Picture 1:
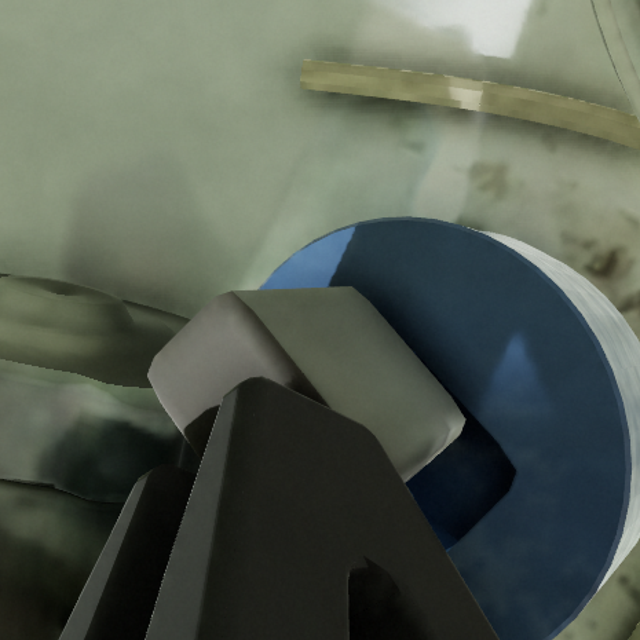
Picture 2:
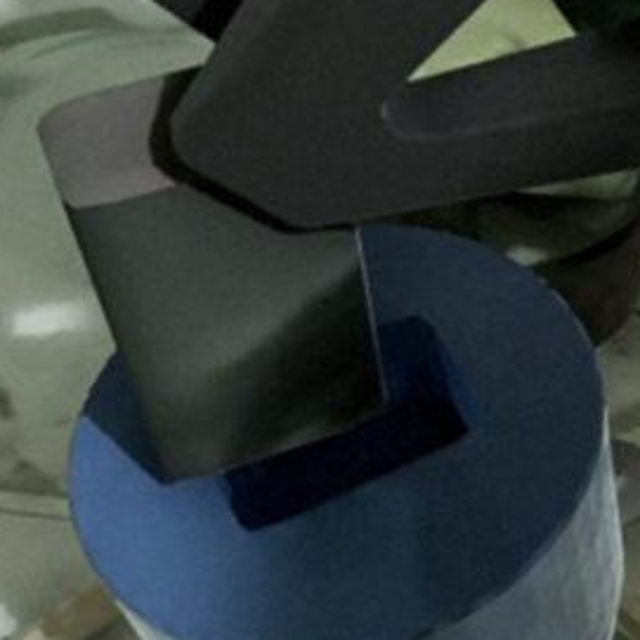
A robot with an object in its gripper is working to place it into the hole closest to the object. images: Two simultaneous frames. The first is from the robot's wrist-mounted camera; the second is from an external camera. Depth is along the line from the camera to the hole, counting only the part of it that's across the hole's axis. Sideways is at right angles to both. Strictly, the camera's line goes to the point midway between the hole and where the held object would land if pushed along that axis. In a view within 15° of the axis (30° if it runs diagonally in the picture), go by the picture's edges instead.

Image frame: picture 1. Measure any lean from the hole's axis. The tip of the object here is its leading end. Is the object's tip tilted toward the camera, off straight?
No.

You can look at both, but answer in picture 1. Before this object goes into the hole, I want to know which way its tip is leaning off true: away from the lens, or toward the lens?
Away from the lens

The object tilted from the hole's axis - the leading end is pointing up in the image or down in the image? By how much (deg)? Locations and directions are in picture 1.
4 deg up

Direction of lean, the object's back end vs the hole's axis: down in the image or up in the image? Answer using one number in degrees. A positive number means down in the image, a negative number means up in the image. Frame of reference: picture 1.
4

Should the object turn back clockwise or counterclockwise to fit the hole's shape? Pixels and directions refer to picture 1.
counterclockwise

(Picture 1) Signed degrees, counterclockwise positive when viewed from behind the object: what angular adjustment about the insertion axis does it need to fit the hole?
+3

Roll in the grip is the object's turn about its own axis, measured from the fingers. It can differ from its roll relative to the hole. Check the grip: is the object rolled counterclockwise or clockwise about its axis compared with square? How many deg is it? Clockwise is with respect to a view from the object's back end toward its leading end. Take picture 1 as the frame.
10 deg counterclockwise

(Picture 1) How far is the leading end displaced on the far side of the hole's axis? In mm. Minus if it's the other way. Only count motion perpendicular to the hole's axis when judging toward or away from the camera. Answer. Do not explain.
0.7

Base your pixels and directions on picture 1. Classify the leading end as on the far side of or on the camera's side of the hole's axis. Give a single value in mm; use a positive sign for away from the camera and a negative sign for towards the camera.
0.7

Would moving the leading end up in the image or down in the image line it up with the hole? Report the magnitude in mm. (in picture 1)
6.4 mm down

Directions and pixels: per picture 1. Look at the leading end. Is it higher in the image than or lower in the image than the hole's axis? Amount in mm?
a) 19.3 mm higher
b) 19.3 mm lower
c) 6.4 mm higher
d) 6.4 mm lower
c

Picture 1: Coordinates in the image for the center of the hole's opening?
[396, 434]

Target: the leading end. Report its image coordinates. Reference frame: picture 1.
[374, 382]

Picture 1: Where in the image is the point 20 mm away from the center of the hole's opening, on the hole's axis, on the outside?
[326, 450]

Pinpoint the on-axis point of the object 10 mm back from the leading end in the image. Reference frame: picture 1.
[348, 391]

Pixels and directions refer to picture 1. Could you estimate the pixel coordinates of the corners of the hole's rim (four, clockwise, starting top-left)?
[371, 304], [526, 474], [424, 574], [284, 399]

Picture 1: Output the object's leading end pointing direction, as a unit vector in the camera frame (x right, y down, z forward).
[0.43, 0.14, 0.89]

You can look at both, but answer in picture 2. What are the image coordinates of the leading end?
[266, 411]

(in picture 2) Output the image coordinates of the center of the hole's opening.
[336, 418]

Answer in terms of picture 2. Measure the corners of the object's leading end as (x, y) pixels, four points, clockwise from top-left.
[137, 400], [352, 333], [395, 421], [171, 496]

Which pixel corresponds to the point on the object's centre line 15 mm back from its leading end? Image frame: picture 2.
[237, 304]

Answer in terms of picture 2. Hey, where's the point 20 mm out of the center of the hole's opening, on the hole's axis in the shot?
[286, 284]

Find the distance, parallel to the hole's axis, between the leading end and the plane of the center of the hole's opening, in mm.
1.9 mm

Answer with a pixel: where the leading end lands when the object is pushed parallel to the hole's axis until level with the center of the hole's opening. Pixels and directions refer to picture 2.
[271, 422]

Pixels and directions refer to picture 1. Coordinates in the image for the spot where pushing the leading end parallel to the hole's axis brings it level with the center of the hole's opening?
[380, 381]

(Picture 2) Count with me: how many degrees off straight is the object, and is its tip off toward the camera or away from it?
2 degrees, toward the camera.
